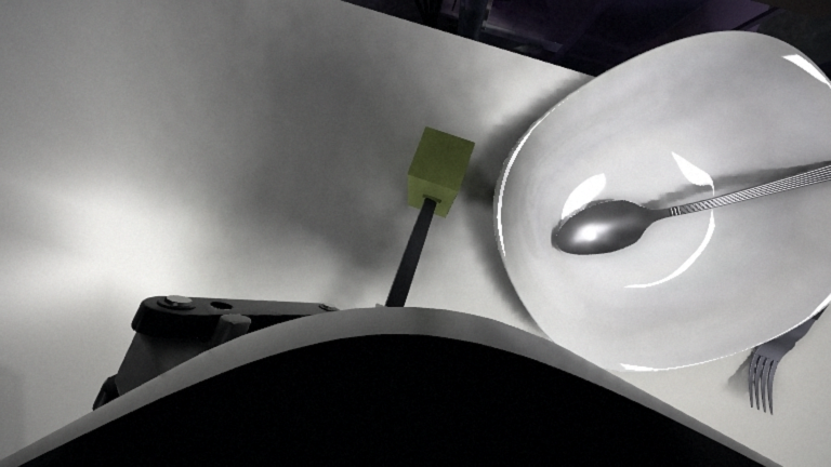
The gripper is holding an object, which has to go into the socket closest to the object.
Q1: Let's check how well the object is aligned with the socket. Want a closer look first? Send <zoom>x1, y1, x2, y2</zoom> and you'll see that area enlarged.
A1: <zoom>380, 150, 490, 260</zoom>
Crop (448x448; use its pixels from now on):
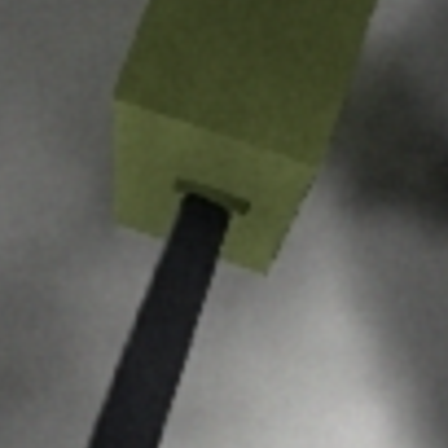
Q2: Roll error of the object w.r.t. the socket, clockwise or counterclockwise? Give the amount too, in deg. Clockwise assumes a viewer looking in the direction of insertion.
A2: Unclear from this view: probably between 38° clockwise and 1° clockwise. I'd look again from closer, or from another side.
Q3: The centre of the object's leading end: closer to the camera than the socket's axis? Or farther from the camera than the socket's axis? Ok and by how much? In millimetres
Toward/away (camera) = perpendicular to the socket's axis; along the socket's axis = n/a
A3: 0.1 mm farther
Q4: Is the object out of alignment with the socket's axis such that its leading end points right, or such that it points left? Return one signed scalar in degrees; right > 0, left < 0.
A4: 0
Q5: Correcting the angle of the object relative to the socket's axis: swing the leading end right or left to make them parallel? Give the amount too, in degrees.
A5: 0°
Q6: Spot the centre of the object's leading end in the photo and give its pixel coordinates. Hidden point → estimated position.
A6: [209, 200]
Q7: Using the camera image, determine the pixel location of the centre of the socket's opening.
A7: [211, 196]
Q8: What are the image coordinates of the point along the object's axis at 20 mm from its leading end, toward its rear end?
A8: [171, 308]
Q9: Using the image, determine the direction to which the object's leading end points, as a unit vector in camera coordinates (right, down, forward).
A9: [0.32, -0.90, 0.30]
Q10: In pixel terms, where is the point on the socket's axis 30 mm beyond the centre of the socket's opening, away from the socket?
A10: [151, 363]
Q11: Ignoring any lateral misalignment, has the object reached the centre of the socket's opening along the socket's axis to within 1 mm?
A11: yes
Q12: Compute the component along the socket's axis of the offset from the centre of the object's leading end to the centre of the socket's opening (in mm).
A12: 0.9
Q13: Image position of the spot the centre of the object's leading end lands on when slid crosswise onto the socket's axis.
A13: [209, 200]
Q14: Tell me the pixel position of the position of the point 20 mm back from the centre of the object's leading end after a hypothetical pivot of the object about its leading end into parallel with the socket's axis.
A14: [169, 311]
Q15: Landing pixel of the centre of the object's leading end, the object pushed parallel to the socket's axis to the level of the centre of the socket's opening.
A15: [211, 196]
